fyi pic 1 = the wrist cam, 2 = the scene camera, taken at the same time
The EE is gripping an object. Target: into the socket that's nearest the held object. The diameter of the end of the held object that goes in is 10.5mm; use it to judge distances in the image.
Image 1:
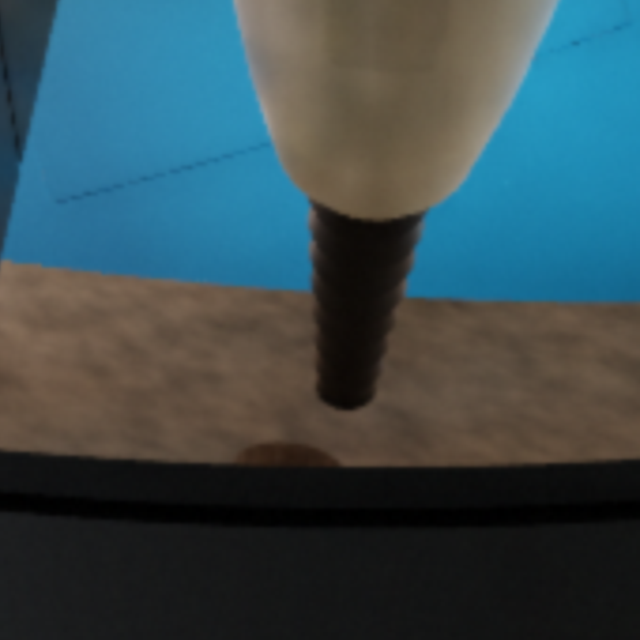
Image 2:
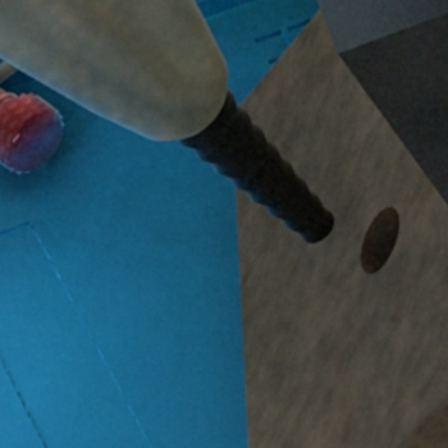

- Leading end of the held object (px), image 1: (346, 385)
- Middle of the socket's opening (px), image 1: (288, 471)
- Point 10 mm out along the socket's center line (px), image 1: (300, 392)
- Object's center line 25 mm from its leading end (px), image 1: (362, 248)
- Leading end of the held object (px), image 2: (317, 226)
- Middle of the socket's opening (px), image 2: (379, 240)
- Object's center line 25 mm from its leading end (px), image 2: (235, 146)
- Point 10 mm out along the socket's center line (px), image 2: (326, 219)
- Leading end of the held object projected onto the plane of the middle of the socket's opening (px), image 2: (354, 240)
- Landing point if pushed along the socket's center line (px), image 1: (337, 440)
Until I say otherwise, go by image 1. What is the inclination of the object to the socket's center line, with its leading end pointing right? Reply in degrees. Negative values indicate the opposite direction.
1
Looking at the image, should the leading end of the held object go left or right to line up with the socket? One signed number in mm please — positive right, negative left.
-4.4
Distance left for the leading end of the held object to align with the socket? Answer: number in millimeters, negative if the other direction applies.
4.4
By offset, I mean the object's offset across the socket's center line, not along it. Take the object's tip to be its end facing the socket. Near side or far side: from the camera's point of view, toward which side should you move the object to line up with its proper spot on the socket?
Near side
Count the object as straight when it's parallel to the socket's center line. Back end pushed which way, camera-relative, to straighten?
Away from the camera.
